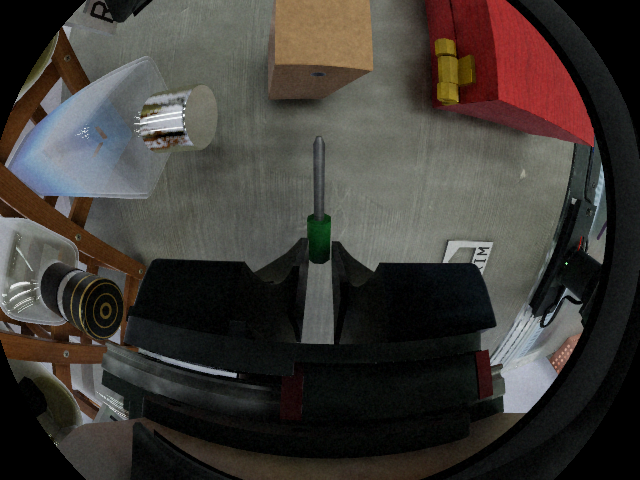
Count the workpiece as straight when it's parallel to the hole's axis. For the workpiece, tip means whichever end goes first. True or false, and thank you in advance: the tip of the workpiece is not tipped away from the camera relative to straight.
True
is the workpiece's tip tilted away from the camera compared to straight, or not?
no
